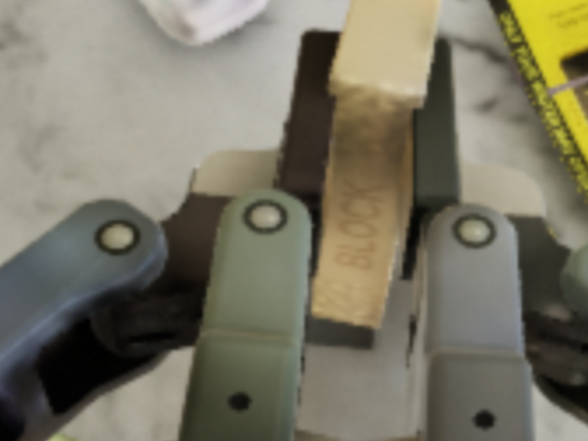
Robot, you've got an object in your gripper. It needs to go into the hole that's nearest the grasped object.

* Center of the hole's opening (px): (340, 287)
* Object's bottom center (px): (356, 275)
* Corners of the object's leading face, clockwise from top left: (334, 224), (398, 235), (379, 330), (309, 316)
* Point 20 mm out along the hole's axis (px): (344, 251)
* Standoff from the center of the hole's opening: 17.4 mm
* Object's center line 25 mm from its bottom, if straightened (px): (363, 225)
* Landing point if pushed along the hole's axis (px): (351, 304)

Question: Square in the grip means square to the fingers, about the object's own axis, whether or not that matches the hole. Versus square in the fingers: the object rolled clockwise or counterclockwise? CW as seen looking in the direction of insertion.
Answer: Clockwise

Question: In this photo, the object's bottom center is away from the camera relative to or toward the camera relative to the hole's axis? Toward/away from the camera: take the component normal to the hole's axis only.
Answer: Toward

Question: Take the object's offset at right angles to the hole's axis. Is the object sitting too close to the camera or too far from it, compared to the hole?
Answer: Too close

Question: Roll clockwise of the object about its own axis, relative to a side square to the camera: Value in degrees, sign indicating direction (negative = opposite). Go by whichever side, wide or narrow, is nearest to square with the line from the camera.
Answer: 3.9

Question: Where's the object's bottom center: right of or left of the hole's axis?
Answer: Right

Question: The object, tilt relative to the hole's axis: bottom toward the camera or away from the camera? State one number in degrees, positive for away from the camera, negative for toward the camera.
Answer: -7.1

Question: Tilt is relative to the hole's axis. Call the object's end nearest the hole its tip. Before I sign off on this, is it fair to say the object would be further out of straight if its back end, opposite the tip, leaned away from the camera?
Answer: Yes

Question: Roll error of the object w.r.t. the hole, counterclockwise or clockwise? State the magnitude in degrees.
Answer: Clockwise, 6.8°

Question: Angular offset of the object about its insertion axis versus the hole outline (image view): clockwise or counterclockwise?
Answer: clockwise
